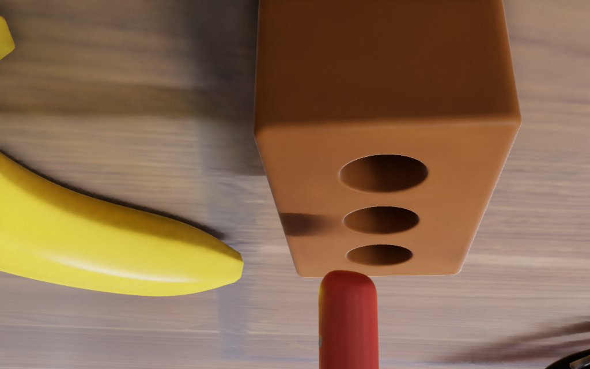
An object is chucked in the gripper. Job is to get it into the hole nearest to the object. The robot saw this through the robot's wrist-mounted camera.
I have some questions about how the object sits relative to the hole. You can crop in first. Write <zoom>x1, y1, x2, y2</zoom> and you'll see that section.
<zoom>180, 99, 450, 369</zoom>
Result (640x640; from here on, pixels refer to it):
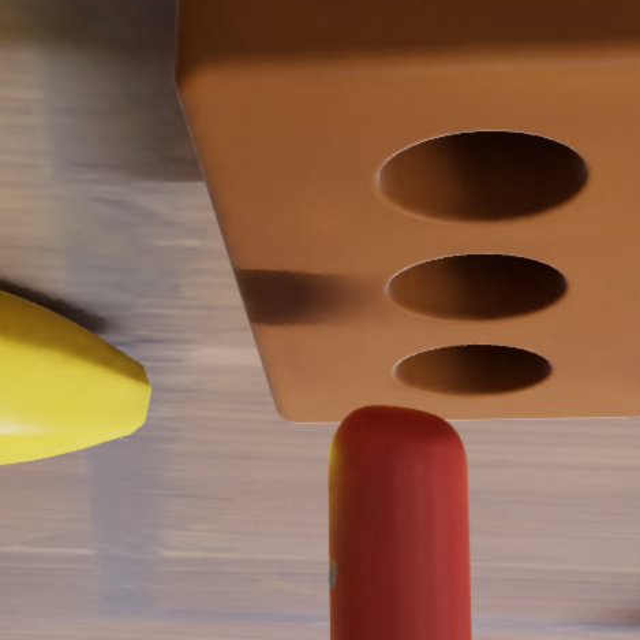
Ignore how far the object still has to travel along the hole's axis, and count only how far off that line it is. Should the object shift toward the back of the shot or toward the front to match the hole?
Toward the front
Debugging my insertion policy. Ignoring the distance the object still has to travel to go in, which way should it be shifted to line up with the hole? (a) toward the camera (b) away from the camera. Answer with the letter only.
a
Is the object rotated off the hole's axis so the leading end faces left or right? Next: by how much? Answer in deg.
5° right
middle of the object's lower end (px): (396, 412)
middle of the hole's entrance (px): (476, 289)
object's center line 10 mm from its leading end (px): (390, 501)
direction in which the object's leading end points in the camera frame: [0.10, -0.89, 0.44]
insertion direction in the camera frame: [0.01, -0.90, 0.44]
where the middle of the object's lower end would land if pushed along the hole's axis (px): (394, 296)
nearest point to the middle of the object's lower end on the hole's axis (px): (481, 407)
